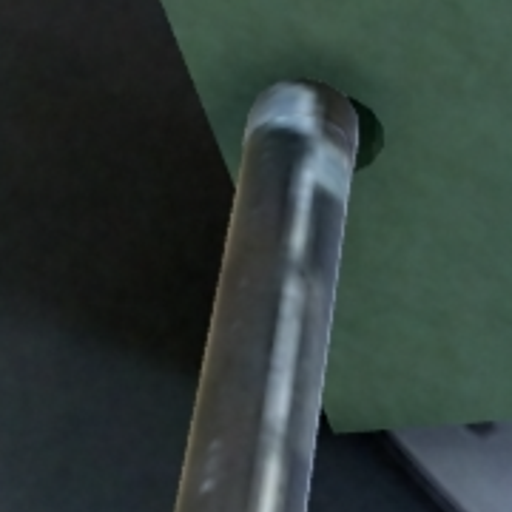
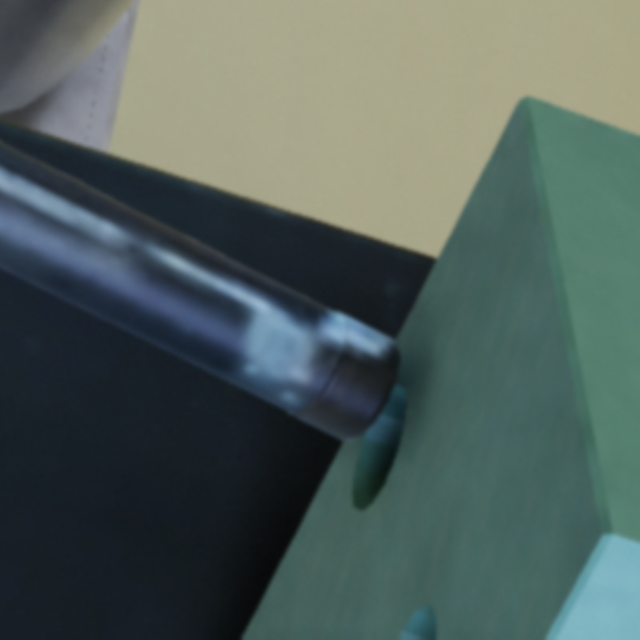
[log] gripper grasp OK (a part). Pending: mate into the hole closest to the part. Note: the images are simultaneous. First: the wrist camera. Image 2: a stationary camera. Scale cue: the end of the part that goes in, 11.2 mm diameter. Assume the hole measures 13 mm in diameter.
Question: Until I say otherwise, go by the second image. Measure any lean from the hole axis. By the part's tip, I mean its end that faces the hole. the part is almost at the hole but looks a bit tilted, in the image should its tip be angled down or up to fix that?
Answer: its tip should be angled up.
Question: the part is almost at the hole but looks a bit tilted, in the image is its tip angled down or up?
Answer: its tip is angled down.
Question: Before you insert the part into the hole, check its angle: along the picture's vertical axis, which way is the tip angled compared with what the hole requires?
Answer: Down
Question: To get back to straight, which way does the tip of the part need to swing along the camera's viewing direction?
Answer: Toward the camera
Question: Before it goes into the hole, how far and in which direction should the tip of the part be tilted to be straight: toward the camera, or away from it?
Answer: 7° toward the camera
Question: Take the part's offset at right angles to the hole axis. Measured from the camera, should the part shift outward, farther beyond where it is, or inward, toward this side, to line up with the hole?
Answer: Outward
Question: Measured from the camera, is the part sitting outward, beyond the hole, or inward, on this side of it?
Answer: Inward
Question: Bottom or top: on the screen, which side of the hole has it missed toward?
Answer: top
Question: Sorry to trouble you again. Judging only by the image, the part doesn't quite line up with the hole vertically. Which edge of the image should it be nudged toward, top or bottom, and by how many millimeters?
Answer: Bottom, 5.0 mm
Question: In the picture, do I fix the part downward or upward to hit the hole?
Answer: Fix it downward in the picture.
